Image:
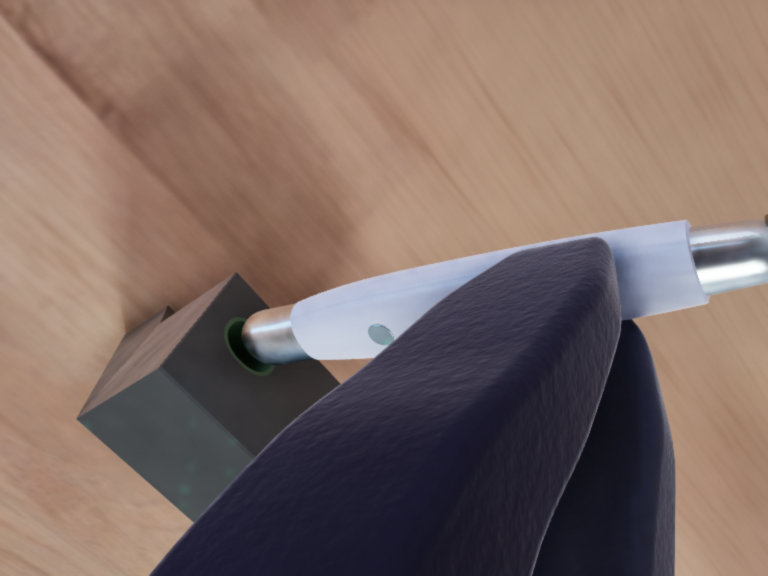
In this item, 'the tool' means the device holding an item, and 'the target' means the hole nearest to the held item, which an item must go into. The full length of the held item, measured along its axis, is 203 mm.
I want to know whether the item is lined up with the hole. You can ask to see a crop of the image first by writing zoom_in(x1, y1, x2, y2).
zoom_in(180, 210, 480, 510)
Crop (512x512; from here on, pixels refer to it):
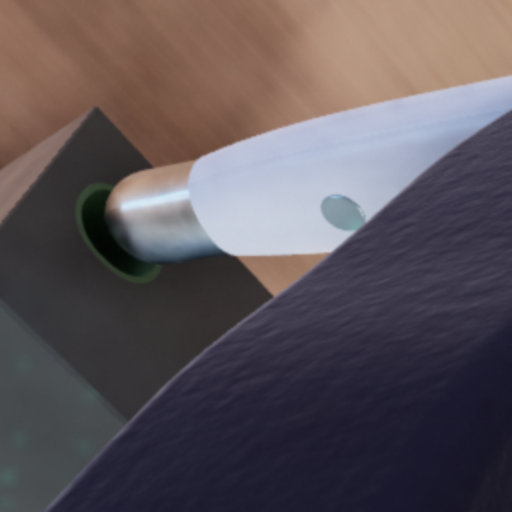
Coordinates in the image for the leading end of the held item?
[118, 224]
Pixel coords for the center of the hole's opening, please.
[120, 233]
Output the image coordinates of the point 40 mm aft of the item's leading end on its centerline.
[377, 173]
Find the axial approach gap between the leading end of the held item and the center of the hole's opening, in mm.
8 mm
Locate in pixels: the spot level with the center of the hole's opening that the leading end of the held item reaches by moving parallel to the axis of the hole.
[81, 246]
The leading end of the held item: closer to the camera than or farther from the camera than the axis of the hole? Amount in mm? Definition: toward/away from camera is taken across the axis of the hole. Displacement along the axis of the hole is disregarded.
Closer, 8 mm
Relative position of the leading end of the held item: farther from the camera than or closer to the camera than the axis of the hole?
Closer
